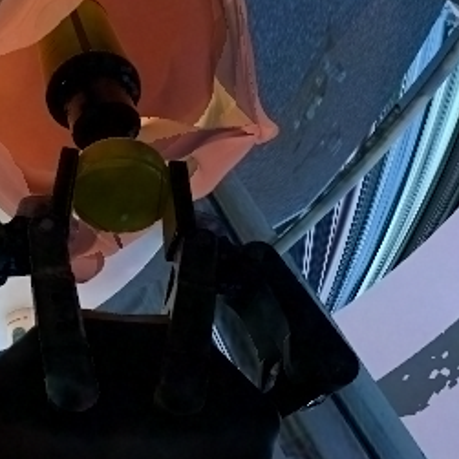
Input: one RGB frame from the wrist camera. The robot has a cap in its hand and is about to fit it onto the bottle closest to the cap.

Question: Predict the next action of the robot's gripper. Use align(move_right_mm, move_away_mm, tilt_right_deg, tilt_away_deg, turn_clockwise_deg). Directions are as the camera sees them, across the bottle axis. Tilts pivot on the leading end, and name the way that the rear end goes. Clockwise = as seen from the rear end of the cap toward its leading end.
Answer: align(1.3, -4.3, 13, 10, 0)

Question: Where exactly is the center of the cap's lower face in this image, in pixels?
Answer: [120, 175]

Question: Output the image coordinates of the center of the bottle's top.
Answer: [107, 129]

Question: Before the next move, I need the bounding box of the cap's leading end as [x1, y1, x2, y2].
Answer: [73, 137, 167, 207]

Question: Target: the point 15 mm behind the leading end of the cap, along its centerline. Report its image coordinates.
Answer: [120, 199]

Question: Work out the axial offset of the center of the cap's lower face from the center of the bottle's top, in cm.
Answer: 2.48 cm

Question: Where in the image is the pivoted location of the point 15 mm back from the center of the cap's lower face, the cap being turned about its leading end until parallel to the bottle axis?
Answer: [130, 201]

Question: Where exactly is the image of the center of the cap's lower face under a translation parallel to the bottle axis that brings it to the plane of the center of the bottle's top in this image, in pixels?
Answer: [106, 137]

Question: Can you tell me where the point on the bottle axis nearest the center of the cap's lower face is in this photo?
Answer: [121, 167]
